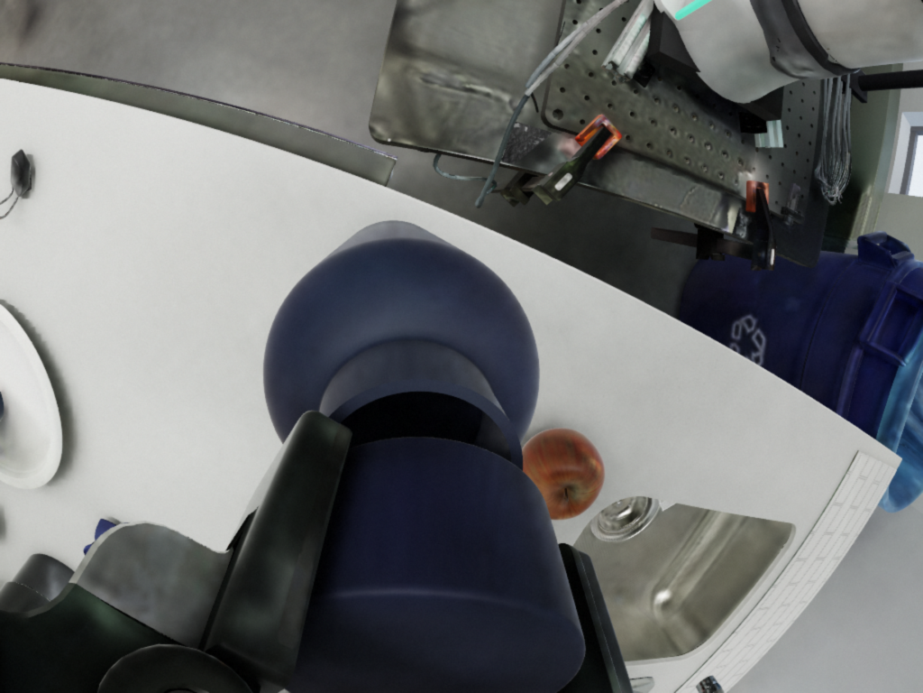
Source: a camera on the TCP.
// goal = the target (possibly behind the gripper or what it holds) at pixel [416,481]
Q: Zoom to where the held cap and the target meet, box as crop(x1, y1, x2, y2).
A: crop(100, 123, 670, 693)
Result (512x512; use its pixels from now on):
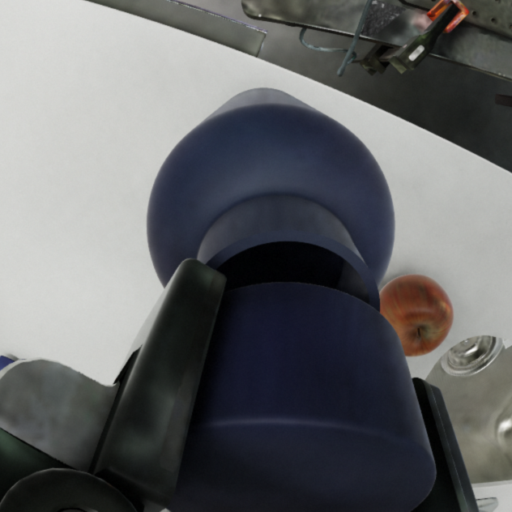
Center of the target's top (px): [284, 321]
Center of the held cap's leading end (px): [287, 372]
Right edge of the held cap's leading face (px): [403, 362]
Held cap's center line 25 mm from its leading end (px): [285, 494]
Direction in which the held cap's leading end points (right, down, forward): [-0.05, -0.40, 0.91]
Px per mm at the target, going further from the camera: 4.4
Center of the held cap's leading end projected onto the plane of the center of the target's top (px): [285, 353]
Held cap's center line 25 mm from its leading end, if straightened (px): [305, 485]

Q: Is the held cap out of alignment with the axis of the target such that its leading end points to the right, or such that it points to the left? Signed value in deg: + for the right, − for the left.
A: 7

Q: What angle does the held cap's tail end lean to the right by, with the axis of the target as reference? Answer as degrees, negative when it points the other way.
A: -7

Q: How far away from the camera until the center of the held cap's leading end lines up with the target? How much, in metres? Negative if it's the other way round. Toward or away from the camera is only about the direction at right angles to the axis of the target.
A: -0.0077

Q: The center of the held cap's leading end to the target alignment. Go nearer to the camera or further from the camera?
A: Nearer

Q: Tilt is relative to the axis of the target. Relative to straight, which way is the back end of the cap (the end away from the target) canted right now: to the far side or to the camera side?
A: Far side

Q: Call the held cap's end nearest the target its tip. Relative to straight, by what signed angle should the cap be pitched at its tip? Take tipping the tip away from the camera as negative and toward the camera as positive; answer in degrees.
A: -6°
